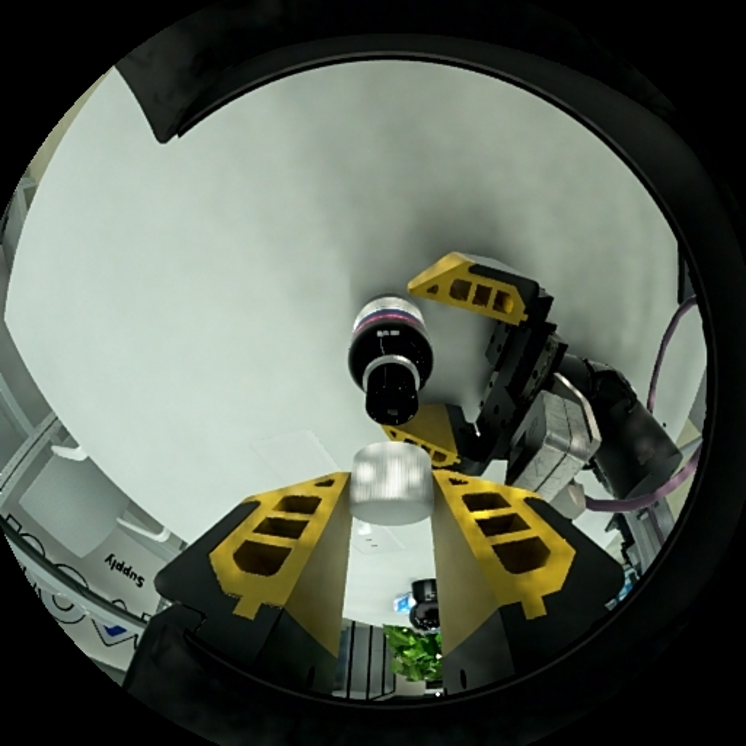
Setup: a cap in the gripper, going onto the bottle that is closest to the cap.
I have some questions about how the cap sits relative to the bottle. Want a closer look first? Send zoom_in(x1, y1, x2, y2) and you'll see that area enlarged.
zoom_in(280, 320, 520, 560)
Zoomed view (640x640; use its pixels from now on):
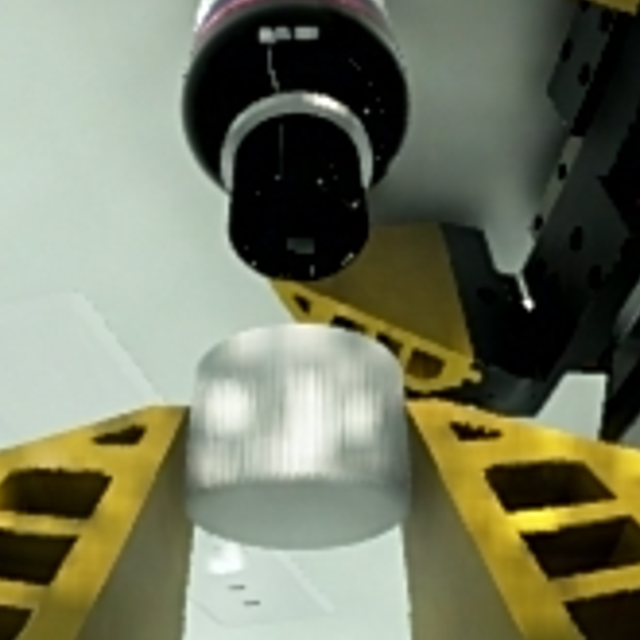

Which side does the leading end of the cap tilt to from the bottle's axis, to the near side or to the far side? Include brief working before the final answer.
If it were straight, the cap would be seen about 51° from end-on
It's seen about 60° from end-on
Its tail end leans 60 - 51 = 9° to the far side, so its leading end points to the near side
Answer: near side

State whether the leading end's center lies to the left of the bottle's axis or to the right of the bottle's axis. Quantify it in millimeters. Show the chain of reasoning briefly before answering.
Leading end at [298, 381], bottle at [298, 230]
Gap along the axis ≈ 30.9 mm
Pushed straight on, it lands at [296, 233]
Its miss has a component of 1.7 px left
Scale that way ≈ 6.13 px/mm
Offset = 1.7 / 6.13 = 0.3 mm
Answer: left, 0.3 mm
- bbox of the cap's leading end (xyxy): [195, 323, 402, 428]
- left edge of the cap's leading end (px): [195, 380]
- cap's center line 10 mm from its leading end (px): [297, 449]
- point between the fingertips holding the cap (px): [297, 435]
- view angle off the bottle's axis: 40°
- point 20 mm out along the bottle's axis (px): [299, 320]
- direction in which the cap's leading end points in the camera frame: [0.05, -0.66, 0.75]
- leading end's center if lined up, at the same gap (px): [300, 379]
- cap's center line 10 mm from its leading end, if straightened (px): [298, 444]
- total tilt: 9°
